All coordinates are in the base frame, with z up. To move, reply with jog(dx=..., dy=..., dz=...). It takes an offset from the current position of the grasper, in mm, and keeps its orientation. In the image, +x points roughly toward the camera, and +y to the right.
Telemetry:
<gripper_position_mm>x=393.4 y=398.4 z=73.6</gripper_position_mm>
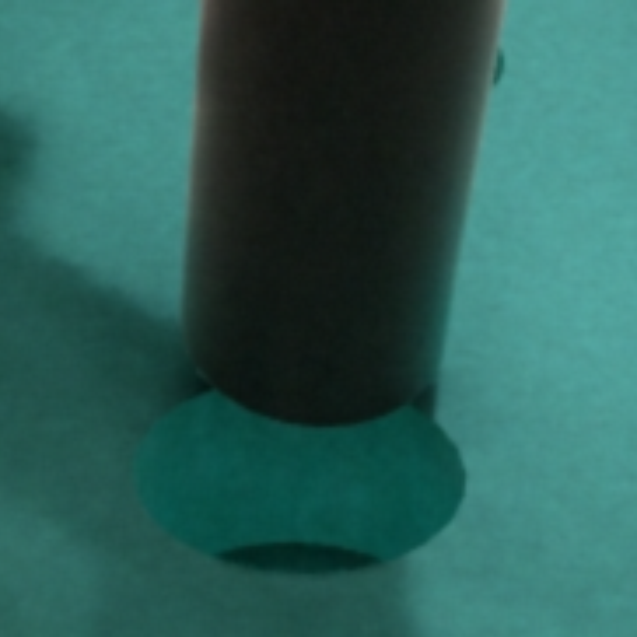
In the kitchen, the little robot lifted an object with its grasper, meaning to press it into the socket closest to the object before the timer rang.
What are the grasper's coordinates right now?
x=393.4 y=398.4 z=73.6
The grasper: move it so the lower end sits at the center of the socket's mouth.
jog(dx=13.6, dy=0.4, dz=-2.7)
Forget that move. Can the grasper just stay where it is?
jog(dx=0.0, dy=0.0, dz=0.0)
